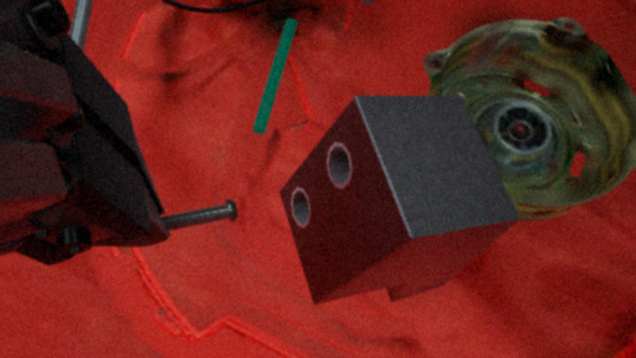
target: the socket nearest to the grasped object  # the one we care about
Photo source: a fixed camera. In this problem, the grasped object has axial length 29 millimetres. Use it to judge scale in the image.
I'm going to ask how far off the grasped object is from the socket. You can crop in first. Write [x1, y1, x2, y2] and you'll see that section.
[160, 100, 350, 290]
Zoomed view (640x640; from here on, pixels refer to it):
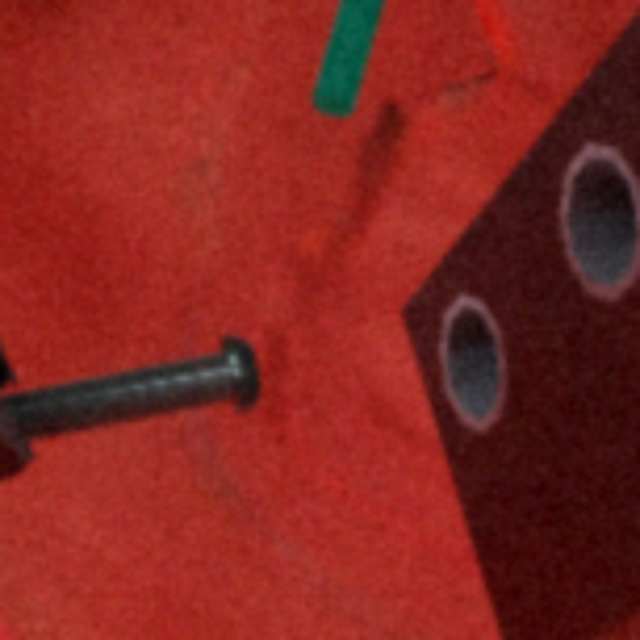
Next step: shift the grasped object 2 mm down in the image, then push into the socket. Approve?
Not yet. Tilt the grasped object's tail end 5° up in the image and 14° toward the camera, pivoting on its leading end. Then make that move, and push it straight in.
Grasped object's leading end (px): x=258, y=369
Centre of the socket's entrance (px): x=472, y=363
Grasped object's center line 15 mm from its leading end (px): x=67, y=408
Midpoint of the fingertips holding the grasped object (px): x=8, y=432
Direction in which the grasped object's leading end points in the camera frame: [0.94, -0.18, 0.29]
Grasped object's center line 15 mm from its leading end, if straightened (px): x=72, y=391
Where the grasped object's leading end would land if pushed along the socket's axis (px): x=467, y=344
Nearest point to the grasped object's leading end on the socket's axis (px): x=262, y=389
